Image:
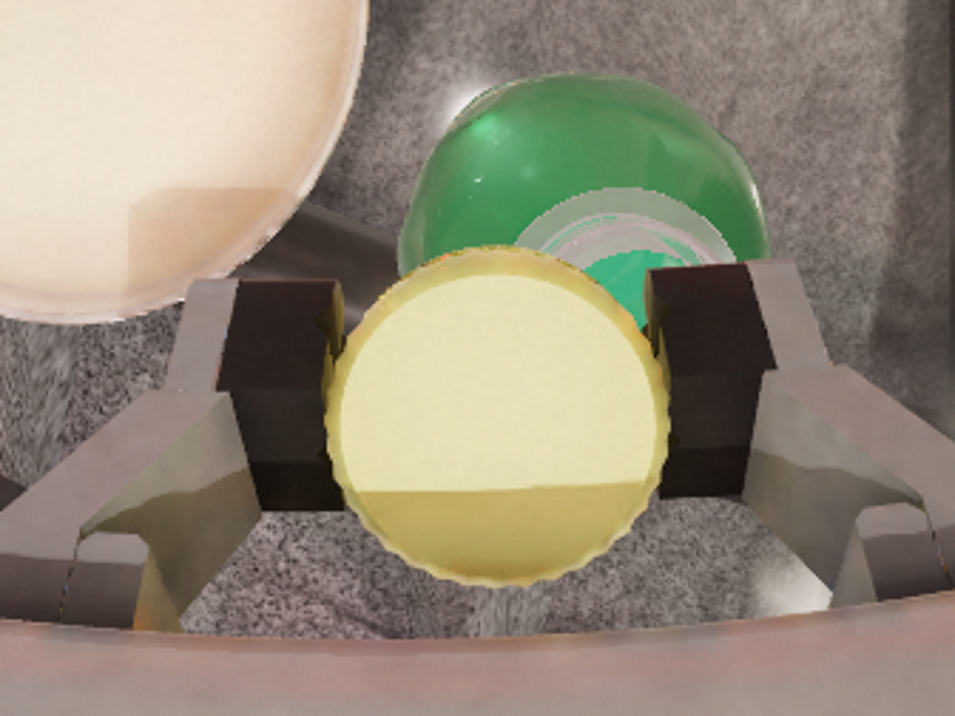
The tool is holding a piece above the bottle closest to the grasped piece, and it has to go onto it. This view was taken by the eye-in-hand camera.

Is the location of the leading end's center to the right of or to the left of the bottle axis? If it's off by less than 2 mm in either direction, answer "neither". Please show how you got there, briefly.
Leading end at [497, 396], bottle at [638, 343]
Gap along the axis ≈ 14.5 mm
Pushed straight on, it lands at [495, 363]
Its miss has a component of 143.0 px to the left
Scale that way ≈ 8.79 px/mm
Offset = 143.0 / 8.79 = 16.3 mm
Final answer: left
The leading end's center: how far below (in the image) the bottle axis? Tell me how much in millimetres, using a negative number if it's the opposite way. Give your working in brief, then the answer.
Leading end at [497, 396], bottle at [638, 343]
Gap along the axis ≈ 14.5 mm
Pushed straight on, it lands at [495, 363]
Its miss has a component of 17.9 px toward the bottom of the picture
Scale that way ≈ 8.46 px/mm
Offset = 17.9 / 8.46 = 2.1 mm
Final answer: +2.1
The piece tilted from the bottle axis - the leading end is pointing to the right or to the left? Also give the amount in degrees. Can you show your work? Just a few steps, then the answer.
Leading end at [497, 396]
10 mm back along its center line: [497, 412]
If it were straight, that would be at [499, 423]
The difference has a component of 1.3 px to the left
At about 10.77 px/mm, that's 1.3 / 10.77 = 0.1 mm
Its back end leans asin(0.1 / 10) = 1° that way, so its leading end points to the right
Final answer: right, 1°
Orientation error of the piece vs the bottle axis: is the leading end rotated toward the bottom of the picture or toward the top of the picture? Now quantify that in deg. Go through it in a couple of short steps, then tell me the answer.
Leading end at [497, 396]
10 mm back along its center line: [497, 412]
If it were straight, that would be at [499, 423]
The difference has a component of 11.1 px toward the top of the picture
At about 10.12 px/mm, that's 11.1 / 10.12 = 1.1 mm
Its back end leans asin(1.1 / 10) = 6° that way, so its leading end points toward the bottom of the picture
Final answer: down, 6°
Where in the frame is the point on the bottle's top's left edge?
[525, 345]
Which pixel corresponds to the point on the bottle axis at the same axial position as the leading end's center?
[657, 373]
